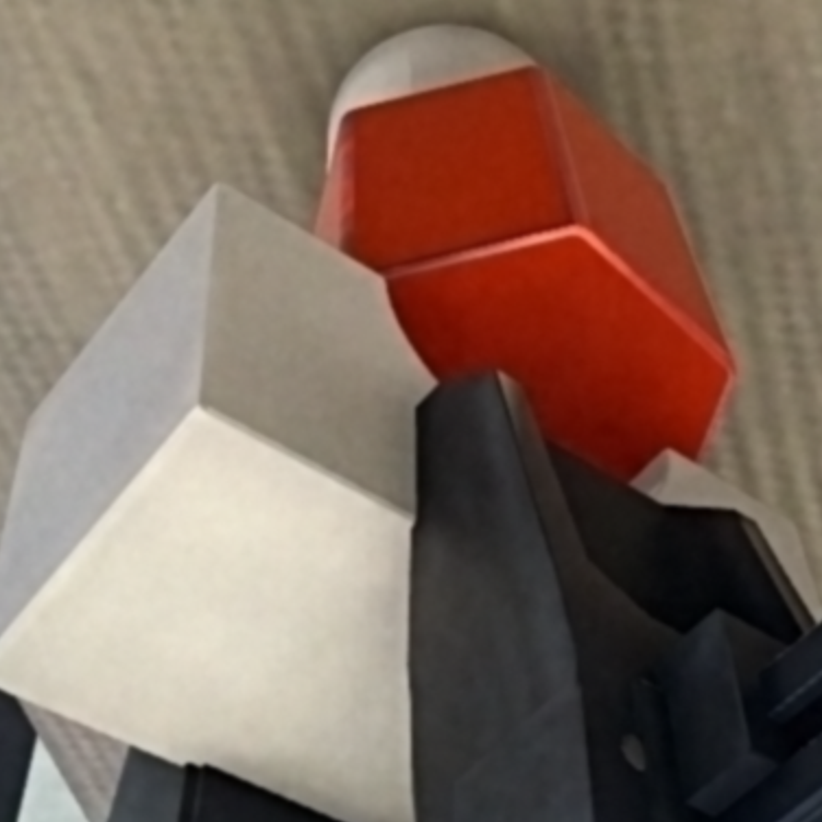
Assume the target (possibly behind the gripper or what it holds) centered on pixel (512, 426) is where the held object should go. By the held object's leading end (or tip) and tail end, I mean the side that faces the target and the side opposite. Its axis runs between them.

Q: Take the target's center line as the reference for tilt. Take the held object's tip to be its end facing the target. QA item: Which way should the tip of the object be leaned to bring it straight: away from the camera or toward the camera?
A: The tip should be leaned 5° away from the camera.
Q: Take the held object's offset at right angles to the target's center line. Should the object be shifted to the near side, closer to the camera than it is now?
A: No
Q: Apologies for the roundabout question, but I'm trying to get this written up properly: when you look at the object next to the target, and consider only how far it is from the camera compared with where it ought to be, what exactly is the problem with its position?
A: It's too close to the camera
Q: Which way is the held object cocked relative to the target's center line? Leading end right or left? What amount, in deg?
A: 1° right
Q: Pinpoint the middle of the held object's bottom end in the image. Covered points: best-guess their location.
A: [428, 472]
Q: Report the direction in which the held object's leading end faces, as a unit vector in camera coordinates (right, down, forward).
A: [-0.09, -0.55, 0.83]
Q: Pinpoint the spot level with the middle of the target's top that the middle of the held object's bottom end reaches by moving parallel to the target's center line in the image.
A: [424, 410]
